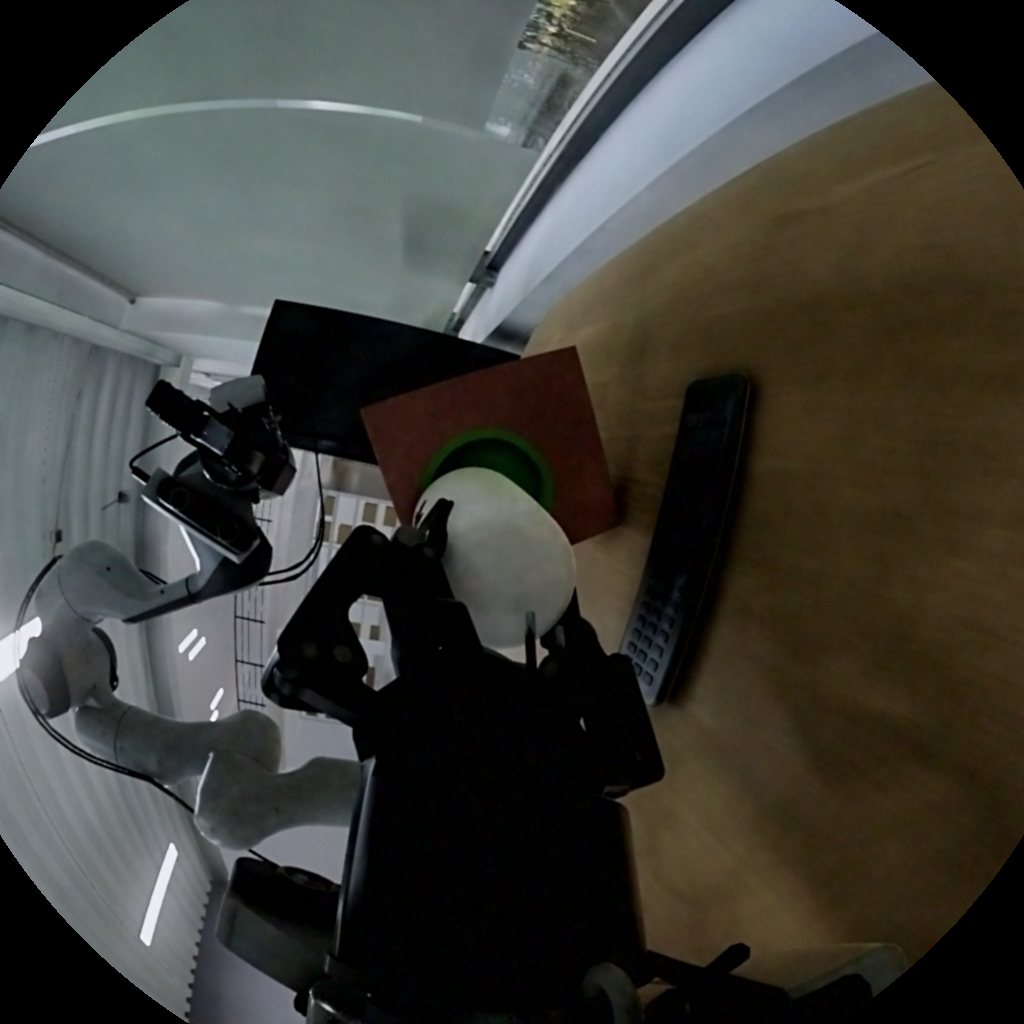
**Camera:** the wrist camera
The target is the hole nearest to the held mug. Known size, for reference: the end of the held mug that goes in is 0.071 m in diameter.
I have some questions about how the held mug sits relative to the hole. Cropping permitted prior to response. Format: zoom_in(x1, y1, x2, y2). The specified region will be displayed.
zoom_in(340, 370, 600, 630)
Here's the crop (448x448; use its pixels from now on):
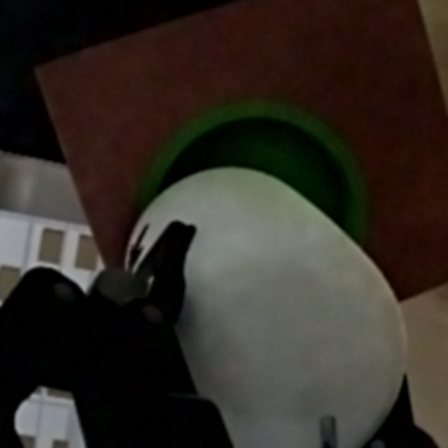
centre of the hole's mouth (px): (256, 220)
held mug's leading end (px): (227, 267)
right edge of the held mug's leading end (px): (324, 261)
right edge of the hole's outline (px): (354, 216)
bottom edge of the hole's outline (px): (258, 319)
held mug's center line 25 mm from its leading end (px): (238, 289)
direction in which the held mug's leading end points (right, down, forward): [-0.23, -0.25, 0.94]
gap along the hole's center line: 4.0 mm
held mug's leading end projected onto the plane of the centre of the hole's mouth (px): (225, 264)
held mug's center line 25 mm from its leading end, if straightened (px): (241, 286)
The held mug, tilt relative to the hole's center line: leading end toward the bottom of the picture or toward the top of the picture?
up
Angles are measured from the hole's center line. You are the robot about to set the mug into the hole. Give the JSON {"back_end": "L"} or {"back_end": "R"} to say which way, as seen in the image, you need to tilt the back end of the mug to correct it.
{"back_end": "R"}
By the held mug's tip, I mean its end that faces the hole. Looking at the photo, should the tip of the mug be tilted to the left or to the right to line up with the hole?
To the left.
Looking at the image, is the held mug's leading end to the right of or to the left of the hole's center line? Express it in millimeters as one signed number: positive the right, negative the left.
-11.6
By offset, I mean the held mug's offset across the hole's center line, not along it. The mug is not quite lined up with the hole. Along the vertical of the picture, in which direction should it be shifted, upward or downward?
Upward
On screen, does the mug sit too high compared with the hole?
No
